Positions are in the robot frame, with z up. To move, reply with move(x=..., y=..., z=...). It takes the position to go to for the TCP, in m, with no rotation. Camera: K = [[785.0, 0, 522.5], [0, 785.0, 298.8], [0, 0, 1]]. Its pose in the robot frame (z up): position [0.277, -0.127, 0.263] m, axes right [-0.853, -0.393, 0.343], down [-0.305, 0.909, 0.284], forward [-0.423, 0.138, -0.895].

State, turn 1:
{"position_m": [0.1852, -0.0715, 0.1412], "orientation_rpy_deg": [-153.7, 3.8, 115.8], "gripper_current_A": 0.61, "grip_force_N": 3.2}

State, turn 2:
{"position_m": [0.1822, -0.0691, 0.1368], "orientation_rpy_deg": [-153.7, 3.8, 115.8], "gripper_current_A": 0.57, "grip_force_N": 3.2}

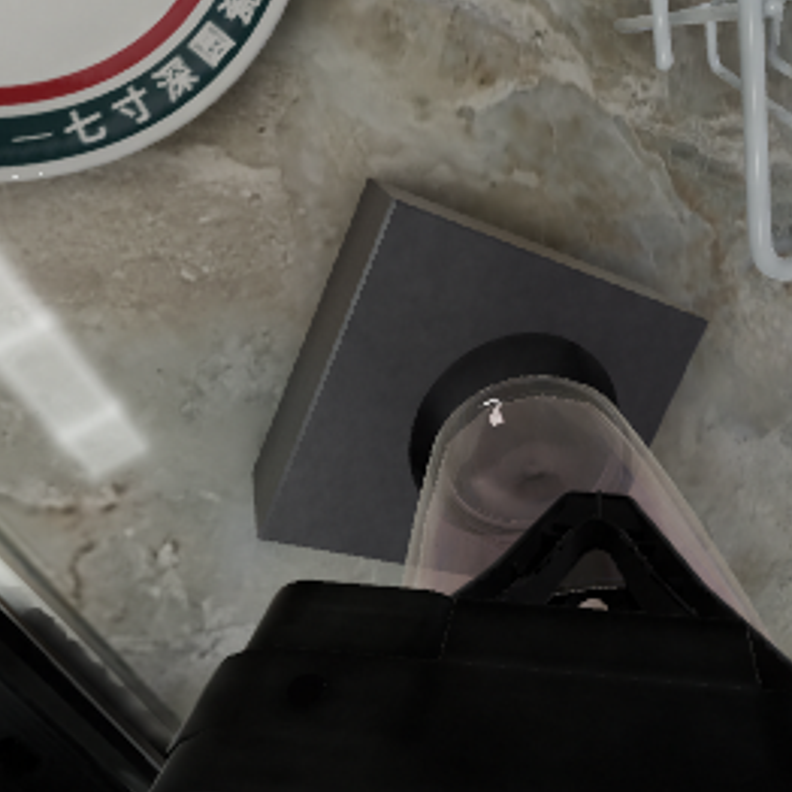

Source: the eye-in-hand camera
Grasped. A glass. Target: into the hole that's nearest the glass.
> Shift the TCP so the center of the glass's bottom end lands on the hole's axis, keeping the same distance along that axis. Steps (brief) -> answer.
Now at [0.1822, -0.0691, 0.1368]
Move by [-0.0041, 0.0016, 0.0000]
x: 0.1822 - 0.0041 = 0.1781
y: -0.0691 + 0.0016 = -0.0675
z: 0.1368 + 0.0000 = 0.1368
Final answer: move(x=0.1781, y=-0.0675, z=0.1368)
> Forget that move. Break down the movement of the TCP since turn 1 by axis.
[-0.0030, 0.0024, -0.0044]
